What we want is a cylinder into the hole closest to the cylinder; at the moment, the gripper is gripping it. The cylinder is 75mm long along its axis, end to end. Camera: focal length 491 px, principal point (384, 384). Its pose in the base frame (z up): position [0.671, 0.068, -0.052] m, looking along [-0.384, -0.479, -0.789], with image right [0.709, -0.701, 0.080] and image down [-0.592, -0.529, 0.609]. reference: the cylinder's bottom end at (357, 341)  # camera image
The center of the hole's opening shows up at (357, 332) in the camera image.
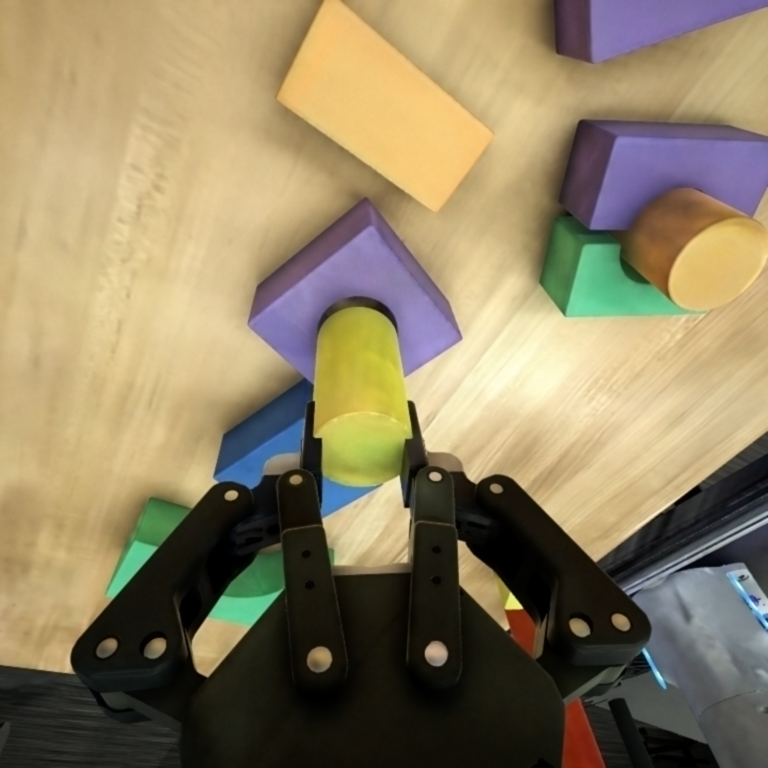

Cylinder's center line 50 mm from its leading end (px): (360, 408)
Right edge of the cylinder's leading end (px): (397, 338)
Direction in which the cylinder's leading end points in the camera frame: [-0.07, -0.61, 0.79]
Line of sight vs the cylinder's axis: 33 degrees
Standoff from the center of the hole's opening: 5.0 mm
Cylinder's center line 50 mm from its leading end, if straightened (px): (362, 408)
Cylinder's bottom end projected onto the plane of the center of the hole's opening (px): (357, 335)

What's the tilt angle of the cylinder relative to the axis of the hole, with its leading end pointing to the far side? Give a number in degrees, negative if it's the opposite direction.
0

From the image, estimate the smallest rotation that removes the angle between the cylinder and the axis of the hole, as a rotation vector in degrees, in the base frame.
[0, 1, 0]

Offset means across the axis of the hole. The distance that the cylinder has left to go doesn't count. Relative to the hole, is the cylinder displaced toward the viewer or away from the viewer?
Away from the viewer

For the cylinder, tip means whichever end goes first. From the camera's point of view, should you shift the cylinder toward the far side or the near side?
The near side

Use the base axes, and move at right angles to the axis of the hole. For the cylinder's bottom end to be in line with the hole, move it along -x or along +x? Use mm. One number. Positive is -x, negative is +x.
-1.5

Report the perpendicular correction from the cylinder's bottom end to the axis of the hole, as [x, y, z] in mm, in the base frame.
[1.5, 1.0, 0.0]

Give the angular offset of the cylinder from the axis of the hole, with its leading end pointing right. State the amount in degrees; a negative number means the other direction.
1

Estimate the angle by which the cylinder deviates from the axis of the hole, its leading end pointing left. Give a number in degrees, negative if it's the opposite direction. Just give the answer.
-1

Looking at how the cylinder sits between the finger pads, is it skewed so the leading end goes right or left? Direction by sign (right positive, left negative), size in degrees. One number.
0

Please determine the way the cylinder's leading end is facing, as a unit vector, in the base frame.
[0.01, -0.01, -1.00]
